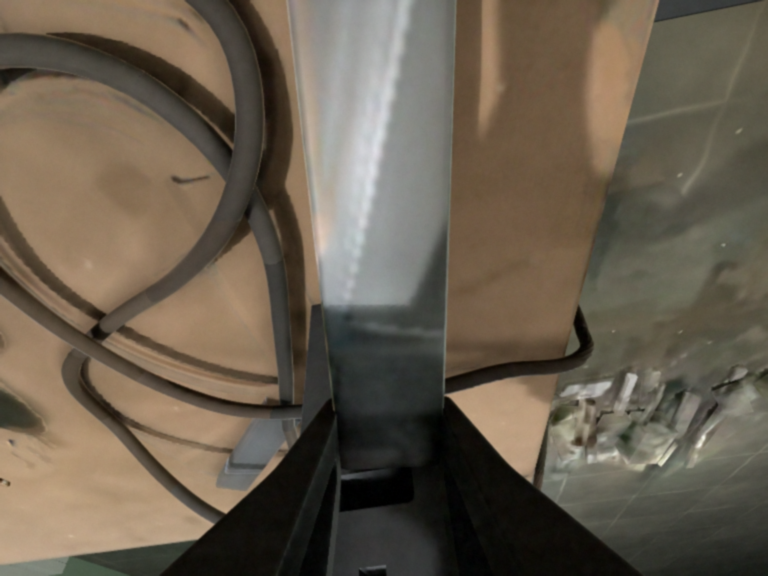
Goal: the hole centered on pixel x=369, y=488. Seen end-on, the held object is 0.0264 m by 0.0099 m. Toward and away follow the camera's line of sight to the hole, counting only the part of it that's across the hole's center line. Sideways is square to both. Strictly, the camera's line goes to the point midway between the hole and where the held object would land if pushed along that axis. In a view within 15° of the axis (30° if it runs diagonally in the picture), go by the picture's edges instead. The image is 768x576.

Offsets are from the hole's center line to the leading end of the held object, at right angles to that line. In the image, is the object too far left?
No

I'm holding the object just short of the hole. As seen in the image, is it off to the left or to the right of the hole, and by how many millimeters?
To the right, 10 mm

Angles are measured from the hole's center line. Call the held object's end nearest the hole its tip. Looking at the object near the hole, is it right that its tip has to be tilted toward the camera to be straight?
No

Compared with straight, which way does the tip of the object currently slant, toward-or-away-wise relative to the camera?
Toward the camera

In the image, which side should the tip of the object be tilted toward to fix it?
Right
